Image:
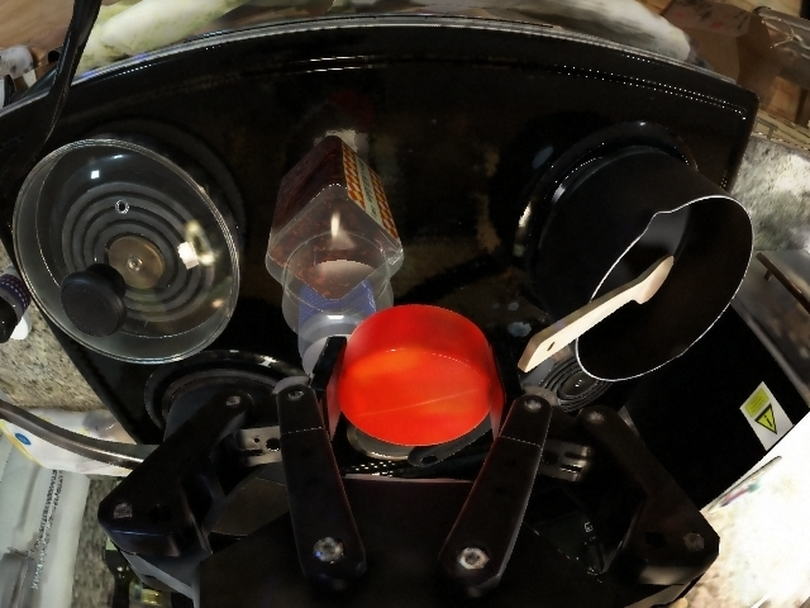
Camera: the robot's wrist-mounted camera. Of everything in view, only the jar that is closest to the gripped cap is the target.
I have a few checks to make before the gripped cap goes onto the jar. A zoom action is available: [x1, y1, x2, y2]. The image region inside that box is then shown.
[180, 100, 610, 530]
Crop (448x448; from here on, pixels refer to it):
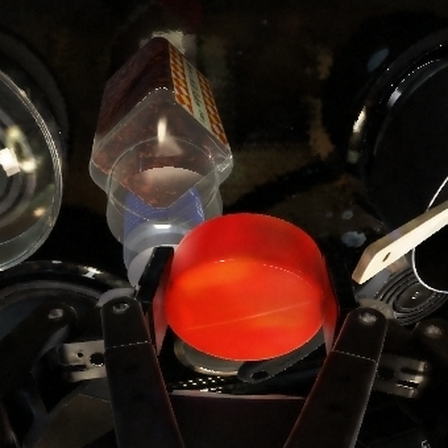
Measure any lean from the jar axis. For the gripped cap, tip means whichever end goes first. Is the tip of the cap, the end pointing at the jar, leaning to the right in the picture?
Yes
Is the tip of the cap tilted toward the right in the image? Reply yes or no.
yes
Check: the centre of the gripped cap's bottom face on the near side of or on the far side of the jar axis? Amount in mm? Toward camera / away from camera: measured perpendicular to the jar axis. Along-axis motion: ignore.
far side, 2.8 mm
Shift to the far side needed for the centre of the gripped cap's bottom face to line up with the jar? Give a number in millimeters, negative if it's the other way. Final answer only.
-2.8
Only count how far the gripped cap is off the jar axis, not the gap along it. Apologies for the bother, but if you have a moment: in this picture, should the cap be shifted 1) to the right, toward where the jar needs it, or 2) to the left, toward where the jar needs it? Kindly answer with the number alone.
2
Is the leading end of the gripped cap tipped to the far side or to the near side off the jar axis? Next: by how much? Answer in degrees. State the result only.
far side, 6 deg
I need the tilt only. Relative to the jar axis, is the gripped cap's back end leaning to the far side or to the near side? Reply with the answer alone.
near side
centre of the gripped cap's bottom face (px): (247, 271)
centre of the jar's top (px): (165, 215)
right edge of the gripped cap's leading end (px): (322, 268)
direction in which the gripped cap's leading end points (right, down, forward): [0.06, -0.60, 0.80]
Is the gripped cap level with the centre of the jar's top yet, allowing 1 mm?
no
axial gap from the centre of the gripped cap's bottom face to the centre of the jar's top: 36.6 mm
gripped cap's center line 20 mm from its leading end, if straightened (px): (259, 314)
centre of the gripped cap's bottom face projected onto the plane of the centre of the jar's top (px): (230, 208)
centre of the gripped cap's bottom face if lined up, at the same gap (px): (171, 280)
